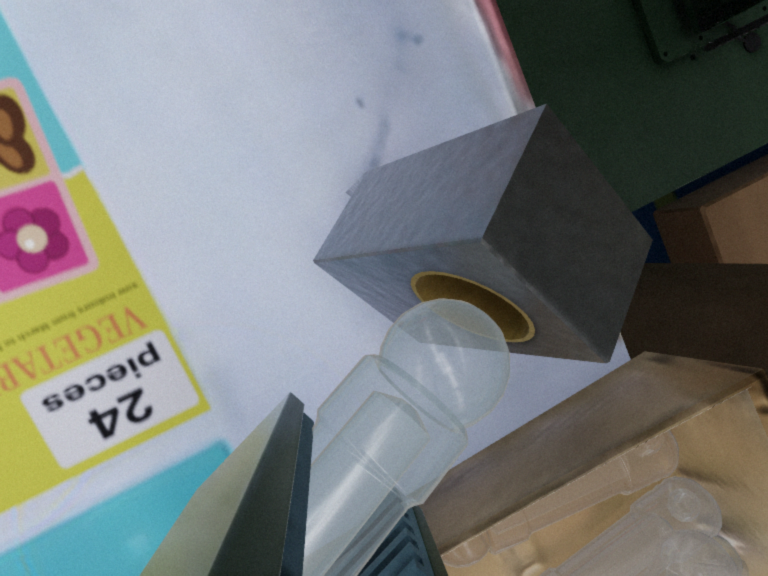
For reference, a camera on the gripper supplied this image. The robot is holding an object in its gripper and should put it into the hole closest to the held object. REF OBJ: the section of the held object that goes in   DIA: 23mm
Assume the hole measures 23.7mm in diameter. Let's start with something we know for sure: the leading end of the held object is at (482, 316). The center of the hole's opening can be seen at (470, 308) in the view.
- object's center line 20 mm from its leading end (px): (414, 399)
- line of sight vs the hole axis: 69°
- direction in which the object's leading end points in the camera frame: [0.65, -0.72, 0.25]
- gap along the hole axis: 2.2 mm
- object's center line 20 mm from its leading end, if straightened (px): (437, 414)
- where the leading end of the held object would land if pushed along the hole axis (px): (487, 305)
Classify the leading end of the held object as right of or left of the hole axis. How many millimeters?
2.7 mm right
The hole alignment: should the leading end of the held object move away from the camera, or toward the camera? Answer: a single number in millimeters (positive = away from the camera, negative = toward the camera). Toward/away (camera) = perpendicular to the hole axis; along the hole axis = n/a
+5.0
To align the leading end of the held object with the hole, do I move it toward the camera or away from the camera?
away
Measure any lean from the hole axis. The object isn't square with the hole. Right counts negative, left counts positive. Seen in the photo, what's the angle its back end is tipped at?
14°
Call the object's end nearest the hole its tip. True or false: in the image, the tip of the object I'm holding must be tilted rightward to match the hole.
False
